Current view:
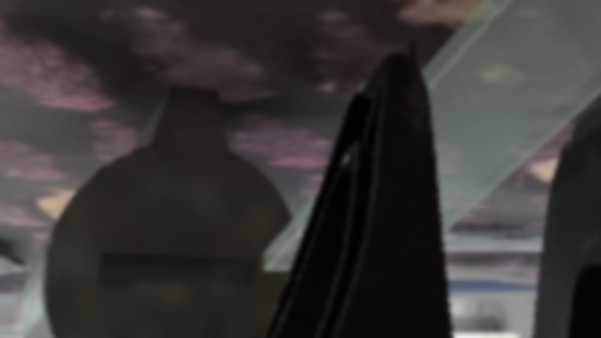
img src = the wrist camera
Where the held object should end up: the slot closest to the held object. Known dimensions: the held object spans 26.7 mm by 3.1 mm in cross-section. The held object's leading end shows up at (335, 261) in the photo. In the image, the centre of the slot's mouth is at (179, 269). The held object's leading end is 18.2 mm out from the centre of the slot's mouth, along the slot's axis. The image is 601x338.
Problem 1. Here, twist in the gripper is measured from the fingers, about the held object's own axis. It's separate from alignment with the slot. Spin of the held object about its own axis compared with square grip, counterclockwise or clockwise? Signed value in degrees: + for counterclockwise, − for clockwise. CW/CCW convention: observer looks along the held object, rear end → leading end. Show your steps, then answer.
Across its leading end, its midline runs from (334, 252) to (336, 269)
Square in the fingers, that would run from (336, 252) to (334, 269)
So it's rolled about 11° counterclockwise
Final answer: 11
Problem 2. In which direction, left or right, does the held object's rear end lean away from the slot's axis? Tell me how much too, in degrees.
2° right
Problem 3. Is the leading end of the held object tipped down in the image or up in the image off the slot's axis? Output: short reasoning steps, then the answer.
Leading end at (335, 261)
50 mm back along its center line: (462, 134)
If it were straight, that would be at (455, 195)
The difference has a component of 64.1 px up in the image
At about 6.98 px/mm, that's 64.1 / 6.98 = 9.2 mm
Its rear end leans asin(9.2 / 50) = 11° that way, so its leading end points down in the image
Final answer: down
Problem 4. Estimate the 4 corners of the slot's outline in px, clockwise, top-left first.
(100, 253), (256, 258), (255, 285), (97, 281)
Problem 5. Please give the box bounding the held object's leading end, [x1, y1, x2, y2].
[263, 251, 404, 271]
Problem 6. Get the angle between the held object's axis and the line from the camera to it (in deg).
30
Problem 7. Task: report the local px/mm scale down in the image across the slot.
5.9
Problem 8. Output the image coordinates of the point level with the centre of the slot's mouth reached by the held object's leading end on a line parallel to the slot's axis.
(303, 278)
